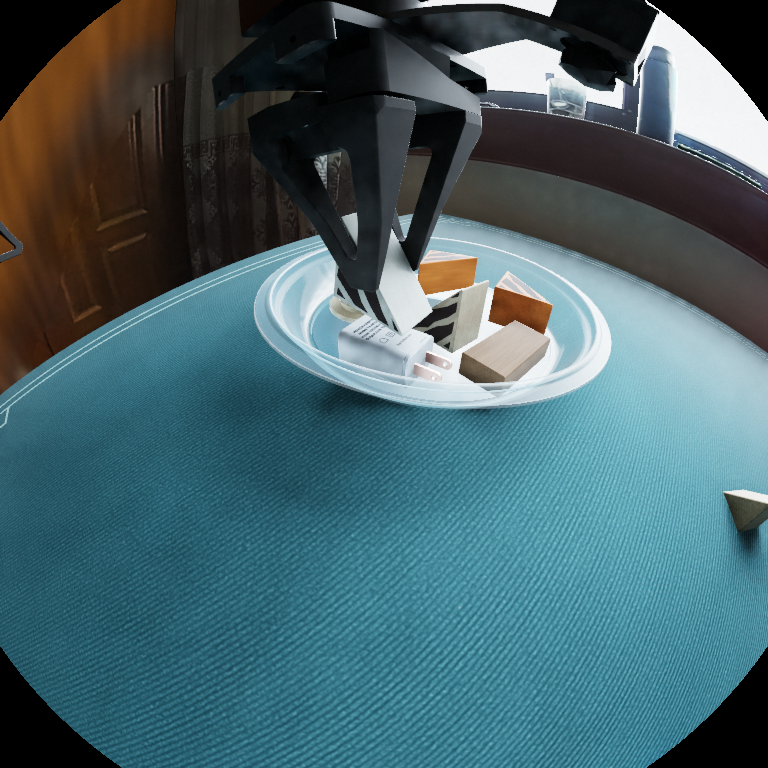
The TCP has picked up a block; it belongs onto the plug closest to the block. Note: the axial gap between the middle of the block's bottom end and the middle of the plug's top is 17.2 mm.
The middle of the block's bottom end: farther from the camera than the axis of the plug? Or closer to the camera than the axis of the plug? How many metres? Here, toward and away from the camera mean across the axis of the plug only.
closer, 0.001 m

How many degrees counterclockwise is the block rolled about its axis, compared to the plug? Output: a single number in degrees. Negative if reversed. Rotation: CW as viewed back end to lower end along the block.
-2.6

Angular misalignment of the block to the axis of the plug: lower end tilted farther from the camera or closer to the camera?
farther

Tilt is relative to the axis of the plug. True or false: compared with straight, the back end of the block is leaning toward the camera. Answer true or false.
true
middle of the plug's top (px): (385, 332)
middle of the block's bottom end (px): (383, 303)
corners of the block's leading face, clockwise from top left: (332, 295), (368, 276), (432, 312), (401, 337)
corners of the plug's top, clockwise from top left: (337, 331), (366, 311), (434, 334), (409, 358)
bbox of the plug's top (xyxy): [337, 311, 434, 358]
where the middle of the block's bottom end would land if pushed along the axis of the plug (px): (382, 333)
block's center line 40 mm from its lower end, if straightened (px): (383, 223)
